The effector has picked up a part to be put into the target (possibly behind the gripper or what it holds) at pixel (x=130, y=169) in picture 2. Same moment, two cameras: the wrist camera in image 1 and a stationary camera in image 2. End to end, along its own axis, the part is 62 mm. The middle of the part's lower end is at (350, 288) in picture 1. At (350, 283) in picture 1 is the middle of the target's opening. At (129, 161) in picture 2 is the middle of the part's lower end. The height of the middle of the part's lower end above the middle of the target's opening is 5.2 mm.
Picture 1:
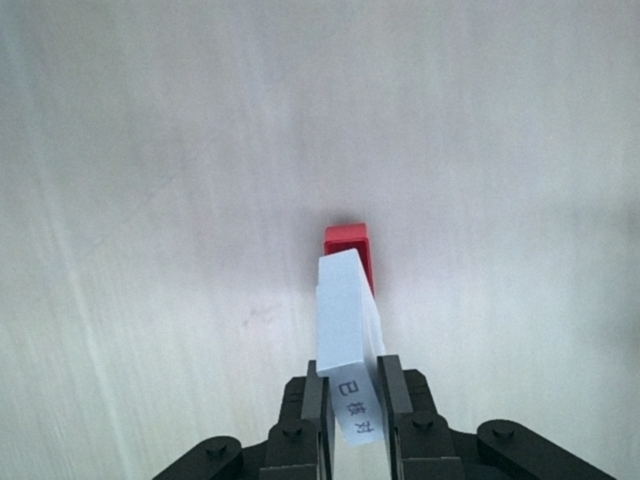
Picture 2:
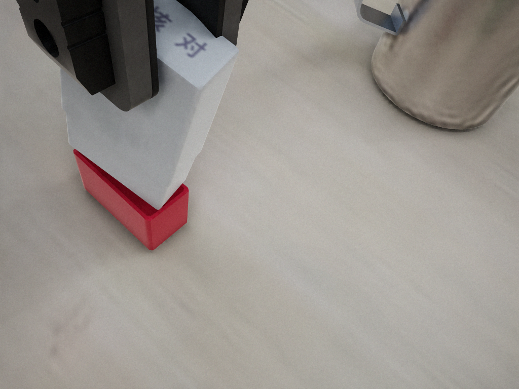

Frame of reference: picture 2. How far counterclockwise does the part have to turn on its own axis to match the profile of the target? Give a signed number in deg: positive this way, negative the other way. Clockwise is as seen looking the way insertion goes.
-10.8
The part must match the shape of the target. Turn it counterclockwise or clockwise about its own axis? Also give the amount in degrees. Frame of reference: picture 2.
clockwise, 10.8°
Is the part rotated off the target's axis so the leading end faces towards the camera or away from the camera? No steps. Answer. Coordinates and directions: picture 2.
away
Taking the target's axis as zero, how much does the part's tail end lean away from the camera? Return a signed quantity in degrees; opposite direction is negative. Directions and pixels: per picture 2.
-11.1
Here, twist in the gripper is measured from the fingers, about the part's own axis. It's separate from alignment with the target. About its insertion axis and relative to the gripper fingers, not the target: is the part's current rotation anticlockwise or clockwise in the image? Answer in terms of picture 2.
anticlockwise
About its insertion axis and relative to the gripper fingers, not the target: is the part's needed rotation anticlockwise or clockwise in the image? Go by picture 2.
clockwise
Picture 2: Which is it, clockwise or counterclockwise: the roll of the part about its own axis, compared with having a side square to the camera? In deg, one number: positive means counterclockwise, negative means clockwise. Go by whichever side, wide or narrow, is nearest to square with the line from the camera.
-31.6
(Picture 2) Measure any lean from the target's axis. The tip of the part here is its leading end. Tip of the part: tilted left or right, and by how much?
Left by 7.2°
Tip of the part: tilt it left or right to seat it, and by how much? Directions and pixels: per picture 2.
Right by 7.2°
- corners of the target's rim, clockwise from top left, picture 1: (326, 243), (366, 239), (374, 322), (336, 325)
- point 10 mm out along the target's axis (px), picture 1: (350, 292)
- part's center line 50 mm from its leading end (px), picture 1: (354, 378)
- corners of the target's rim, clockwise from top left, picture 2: (75, 150), (114, 126), (186, 189), (148, 218)
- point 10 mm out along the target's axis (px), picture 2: (128, 150)
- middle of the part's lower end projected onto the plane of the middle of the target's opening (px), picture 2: (130, 170)
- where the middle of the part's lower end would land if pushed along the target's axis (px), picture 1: (350, 284)
